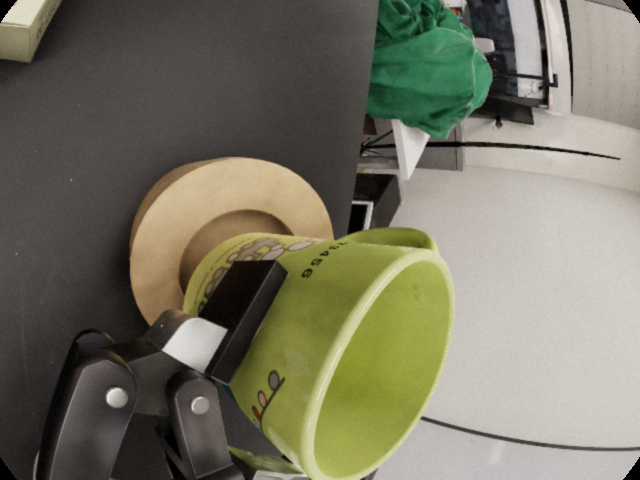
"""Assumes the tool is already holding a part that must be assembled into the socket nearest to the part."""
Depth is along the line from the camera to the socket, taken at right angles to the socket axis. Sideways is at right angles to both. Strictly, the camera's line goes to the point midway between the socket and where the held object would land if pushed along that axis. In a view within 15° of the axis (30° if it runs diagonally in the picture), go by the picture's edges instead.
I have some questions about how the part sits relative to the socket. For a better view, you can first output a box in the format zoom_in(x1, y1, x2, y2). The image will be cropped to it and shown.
zoom_in(30, 110, 400, 480)
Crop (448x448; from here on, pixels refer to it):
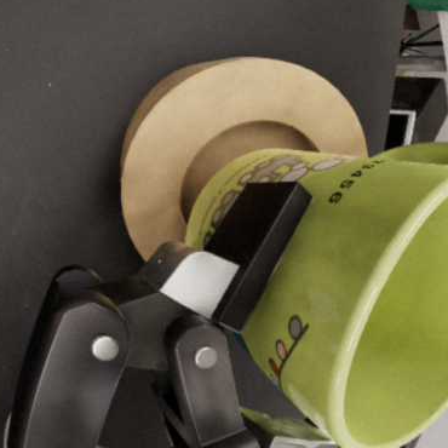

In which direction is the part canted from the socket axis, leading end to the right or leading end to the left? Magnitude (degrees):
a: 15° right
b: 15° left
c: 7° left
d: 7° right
b

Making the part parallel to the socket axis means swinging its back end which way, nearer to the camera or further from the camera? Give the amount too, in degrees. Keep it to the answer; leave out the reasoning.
7° further

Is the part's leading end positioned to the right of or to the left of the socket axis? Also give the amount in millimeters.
6.4 mm left

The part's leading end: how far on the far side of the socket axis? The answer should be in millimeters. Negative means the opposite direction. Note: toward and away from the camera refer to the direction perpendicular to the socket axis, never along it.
2.6

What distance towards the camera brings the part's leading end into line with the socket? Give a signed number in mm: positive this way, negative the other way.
2.6
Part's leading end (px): (271, 238)
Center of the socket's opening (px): (258, 197)
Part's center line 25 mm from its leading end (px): (301, 255)
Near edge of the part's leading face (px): (219, 169)
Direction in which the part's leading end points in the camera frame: [-0.68, -0.08, 0.73]
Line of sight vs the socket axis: 32°
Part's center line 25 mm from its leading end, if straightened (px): (293, 269)
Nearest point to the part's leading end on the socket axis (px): (280, 227)
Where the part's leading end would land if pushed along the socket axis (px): (251, 207)
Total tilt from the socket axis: 16°
